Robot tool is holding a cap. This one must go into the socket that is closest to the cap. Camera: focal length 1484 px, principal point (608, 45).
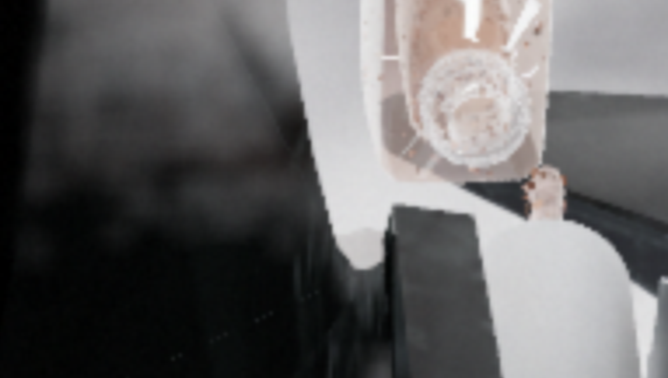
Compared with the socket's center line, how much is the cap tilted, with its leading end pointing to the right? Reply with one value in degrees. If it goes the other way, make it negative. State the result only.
8.3
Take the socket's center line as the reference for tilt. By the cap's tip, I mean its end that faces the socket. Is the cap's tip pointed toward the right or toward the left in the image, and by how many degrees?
Toward the right, 8.3°
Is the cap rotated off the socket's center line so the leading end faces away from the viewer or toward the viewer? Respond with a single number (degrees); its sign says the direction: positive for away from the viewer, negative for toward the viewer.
4.4
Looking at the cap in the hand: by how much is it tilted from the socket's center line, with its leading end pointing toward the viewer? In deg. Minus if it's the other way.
-4.4
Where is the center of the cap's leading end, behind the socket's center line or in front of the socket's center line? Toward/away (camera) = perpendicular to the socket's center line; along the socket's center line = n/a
behind
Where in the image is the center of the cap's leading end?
(544, 181)
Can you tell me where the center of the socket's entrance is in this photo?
(479, 124)
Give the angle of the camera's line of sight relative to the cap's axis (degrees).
24.0 degrees
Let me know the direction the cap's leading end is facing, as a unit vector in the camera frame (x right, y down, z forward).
[-0.04, -0.32, 0.95]
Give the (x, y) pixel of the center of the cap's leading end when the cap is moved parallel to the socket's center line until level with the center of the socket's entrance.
(529, 141)
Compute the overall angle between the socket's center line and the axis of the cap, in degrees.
9.4 degrees
